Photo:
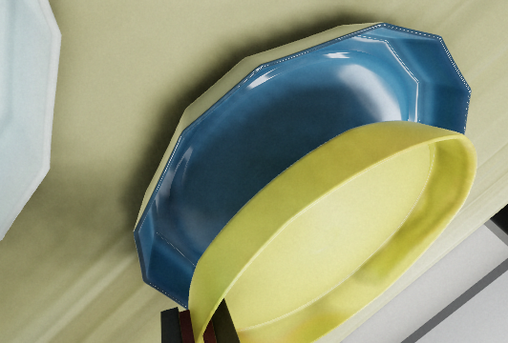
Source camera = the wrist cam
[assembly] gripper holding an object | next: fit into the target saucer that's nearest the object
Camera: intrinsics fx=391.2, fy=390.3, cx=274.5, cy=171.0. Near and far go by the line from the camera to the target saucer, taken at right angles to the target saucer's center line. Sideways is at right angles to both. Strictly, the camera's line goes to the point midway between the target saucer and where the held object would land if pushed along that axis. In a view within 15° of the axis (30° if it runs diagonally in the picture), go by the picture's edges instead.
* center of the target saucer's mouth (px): x=323, y=203
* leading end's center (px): x=320, y=236
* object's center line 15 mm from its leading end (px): x=347, y=269
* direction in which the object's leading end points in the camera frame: [-0.52, -0.64, 0.57]
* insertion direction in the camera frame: [-0.45, -0.64, 0.63]
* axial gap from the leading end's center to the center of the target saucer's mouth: 13.9 mm
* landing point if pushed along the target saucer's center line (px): x=301, y=208
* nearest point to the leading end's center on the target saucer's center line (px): x=343, y=229
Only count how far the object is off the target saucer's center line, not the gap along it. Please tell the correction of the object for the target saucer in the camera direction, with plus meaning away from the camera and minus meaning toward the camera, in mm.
+5.8 mm
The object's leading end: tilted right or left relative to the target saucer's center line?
left
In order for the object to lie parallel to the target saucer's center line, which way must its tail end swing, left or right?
left
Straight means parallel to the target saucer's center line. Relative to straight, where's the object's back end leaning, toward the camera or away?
It's leaning away from the camera.
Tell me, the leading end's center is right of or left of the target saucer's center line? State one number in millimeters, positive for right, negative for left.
-7.9
